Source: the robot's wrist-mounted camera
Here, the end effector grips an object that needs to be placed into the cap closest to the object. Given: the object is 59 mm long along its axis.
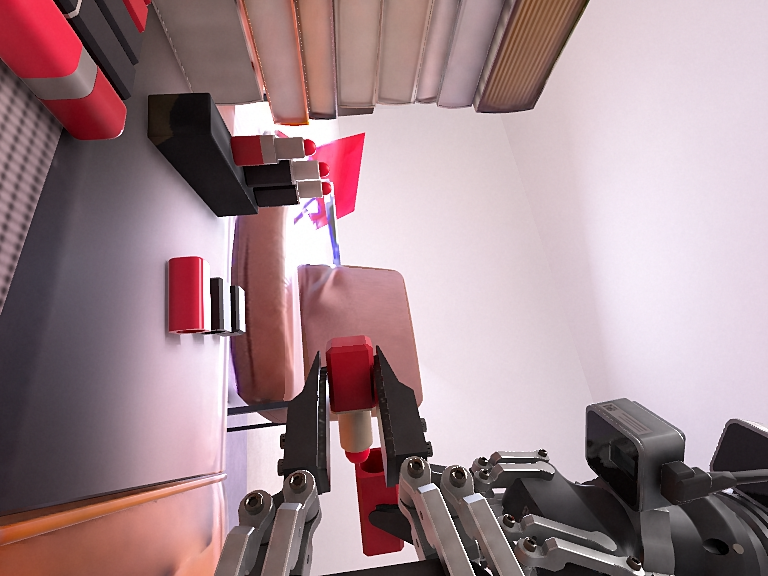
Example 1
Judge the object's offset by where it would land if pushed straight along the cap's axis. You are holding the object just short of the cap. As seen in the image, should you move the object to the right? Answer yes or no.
Yes

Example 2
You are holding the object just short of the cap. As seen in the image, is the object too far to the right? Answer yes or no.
No

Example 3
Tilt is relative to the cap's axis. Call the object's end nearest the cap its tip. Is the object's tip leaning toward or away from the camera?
It's leaning toward the camera.

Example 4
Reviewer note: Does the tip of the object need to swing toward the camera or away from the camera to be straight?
The tip needs to swing 5° away from the camera.

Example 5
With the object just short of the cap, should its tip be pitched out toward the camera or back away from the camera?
Back away from the camera

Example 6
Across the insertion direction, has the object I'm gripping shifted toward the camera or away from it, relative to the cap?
It has shifted toward the camera.

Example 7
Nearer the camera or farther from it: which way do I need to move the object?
Farther from it.

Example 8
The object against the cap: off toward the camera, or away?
toward the camera
